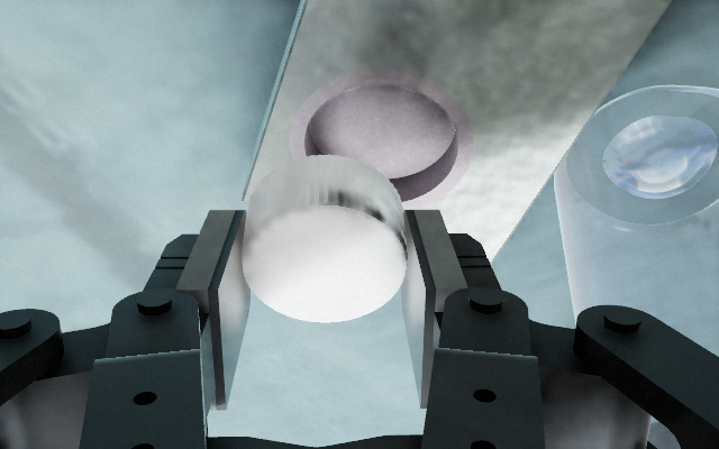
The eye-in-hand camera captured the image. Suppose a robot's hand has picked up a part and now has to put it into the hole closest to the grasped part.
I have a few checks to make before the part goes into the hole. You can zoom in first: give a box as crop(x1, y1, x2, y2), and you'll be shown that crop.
crop(160, 0, 540, 380)
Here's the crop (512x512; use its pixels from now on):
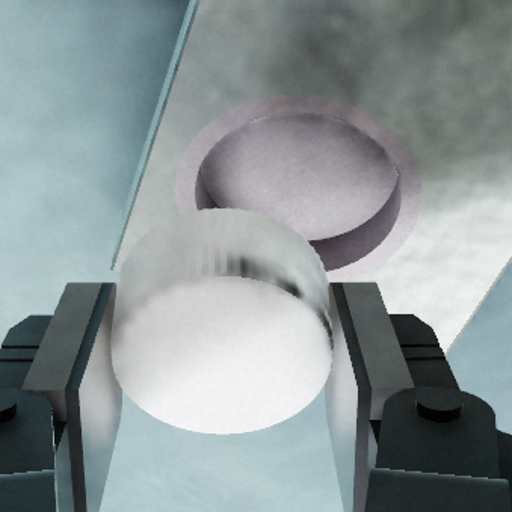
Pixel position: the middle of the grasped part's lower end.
(223, 288)
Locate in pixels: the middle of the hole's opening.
(297, 199)
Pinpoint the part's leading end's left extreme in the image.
(117, 284)
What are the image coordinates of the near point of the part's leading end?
(227, 202)
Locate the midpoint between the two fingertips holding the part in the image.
(223, 360)
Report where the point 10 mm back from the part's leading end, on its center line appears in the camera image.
(222, 333)
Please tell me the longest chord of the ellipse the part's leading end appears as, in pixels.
210
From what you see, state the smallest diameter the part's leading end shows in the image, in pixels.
159
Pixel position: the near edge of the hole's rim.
(306, 113)
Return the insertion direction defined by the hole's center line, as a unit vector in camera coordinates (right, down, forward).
[0.05, -0.70, 0.71]
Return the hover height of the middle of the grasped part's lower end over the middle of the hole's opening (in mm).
30.1
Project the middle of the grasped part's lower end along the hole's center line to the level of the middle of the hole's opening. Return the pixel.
(237, 166)
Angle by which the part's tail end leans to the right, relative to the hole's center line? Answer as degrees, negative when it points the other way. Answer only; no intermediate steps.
4
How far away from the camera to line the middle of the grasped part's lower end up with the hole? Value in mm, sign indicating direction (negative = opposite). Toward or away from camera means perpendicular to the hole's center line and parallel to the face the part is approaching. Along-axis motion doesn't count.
6.0
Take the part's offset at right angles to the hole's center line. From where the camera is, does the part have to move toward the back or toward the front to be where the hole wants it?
back
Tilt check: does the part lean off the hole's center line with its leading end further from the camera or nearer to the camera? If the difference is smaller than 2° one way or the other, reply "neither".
Further
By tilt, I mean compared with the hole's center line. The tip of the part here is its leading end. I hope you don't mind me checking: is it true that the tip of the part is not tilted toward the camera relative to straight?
Yes
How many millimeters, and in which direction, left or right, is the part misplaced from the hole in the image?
10.9 mm, left
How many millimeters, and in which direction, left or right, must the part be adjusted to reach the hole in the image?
10.9 mm, right
